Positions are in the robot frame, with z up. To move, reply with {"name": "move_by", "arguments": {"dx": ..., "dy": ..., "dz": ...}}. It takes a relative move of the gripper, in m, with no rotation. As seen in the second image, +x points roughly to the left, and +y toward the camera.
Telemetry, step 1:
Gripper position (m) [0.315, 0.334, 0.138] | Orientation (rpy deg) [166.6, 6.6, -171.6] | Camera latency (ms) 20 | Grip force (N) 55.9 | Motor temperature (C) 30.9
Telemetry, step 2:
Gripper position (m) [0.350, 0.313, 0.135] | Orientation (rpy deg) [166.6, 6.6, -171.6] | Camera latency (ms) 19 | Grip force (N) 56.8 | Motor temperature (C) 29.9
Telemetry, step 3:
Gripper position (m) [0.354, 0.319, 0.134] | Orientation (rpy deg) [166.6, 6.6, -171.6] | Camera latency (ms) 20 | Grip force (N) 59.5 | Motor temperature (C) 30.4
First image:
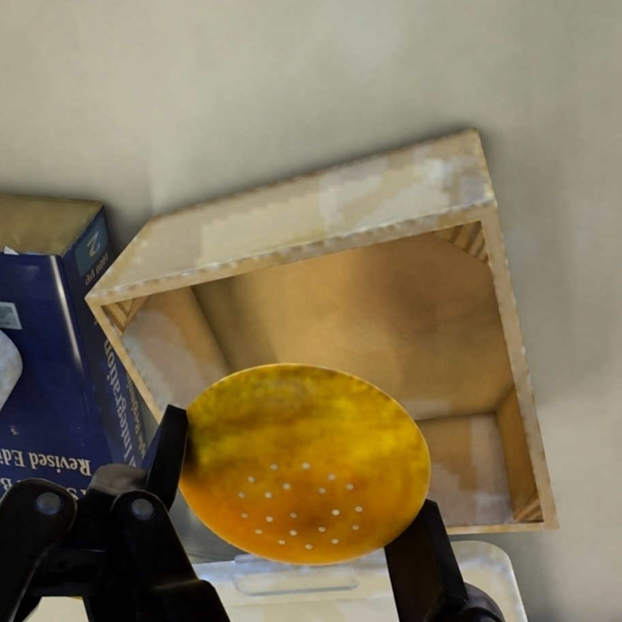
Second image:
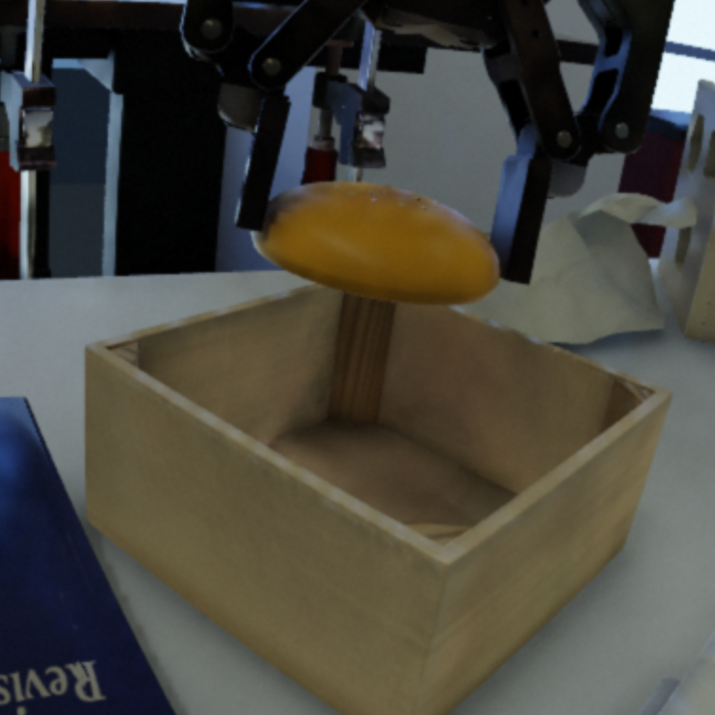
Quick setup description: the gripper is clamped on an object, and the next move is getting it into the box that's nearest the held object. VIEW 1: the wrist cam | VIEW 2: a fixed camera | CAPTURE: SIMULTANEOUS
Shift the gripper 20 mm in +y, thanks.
{"name": "move_by", "arguments": {"dx": 0.000, "dy": 0.020, "dz": 0.000}}

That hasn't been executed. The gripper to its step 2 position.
{"name": "move_by", "arguments": {"dx": -0.004, "dy": -0.006, "dz": 0.001}}
